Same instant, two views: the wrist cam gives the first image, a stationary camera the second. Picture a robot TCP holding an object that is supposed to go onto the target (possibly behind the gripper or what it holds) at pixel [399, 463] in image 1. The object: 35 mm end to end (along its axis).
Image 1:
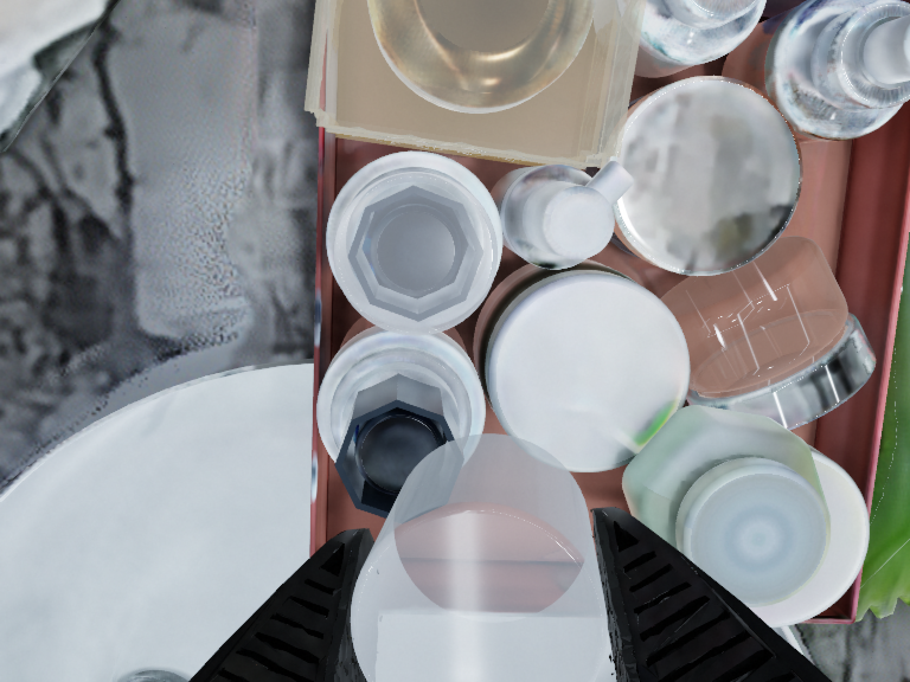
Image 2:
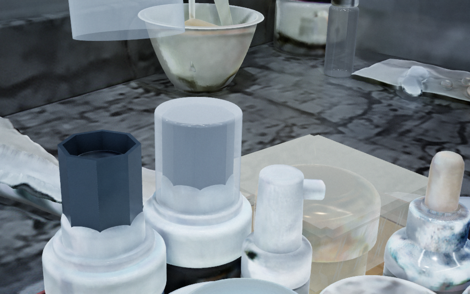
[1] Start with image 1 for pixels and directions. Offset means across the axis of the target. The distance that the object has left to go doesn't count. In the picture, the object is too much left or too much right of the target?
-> Too much right
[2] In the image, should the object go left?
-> Yes
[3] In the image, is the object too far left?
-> No
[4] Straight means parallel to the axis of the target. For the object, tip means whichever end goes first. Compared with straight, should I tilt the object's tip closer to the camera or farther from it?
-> Closer to the camera.
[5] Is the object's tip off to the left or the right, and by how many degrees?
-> The right, 7.7°
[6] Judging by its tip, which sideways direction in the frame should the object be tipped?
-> Left
